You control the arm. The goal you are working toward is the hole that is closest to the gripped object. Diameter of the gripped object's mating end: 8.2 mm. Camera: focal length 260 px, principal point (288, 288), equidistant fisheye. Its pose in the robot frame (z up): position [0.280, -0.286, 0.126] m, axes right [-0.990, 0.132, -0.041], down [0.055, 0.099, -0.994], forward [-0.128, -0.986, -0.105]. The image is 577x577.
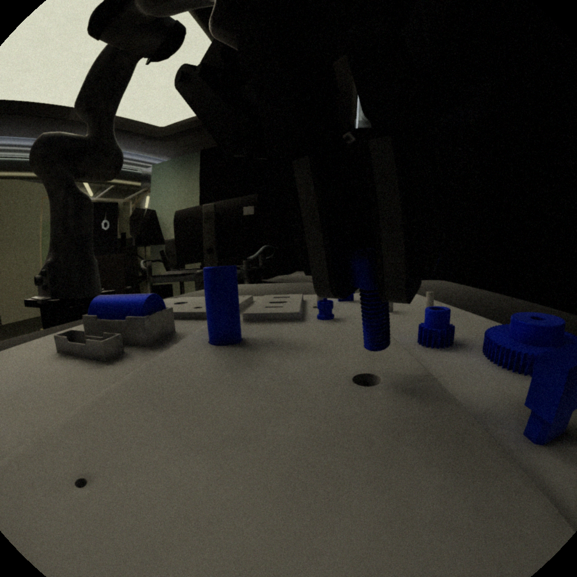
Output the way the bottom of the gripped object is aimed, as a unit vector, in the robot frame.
[-0.18, -0.18, -0.97]
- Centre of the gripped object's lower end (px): (377, 344)
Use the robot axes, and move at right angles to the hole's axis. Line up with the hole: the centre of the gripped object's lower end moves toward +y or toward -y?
+y
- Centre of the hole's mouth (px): (367, 379)
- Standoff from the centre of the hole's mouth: 11 mm
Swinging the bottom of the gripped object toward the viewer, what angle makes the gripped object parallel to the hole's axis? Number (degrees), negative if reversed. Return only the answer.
14
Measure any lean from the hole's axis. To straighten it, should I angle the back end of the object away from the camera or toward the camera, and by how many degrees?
Away from the camera, 14 degrees
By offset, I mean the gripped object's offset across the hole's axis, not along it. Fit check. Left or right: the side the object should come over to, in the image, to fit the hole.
Left
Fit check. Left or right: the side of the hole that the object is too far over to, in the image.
Right
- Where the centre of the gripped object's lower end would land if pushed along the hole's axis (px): (375, 376)
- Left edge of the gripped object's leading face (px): (363, 344)
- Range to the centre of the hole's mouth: 8.3 cm
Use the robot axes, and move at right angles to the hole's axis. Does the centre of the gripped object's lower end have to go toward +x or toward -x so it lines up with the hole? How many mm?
+x, 3 mm
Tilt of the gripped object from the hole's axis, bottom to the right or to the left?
Right
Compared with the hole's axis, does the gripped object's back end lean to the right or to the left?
Left
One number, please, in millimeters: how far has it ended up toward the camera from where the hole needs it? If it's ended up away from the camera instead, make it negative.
-2 mm
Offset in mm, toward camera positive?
-2 mm
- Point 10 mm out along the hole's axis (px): (368, 349)
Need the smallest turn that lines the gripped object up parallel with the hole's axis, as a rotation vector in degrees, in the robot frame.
[10, -10, 0]
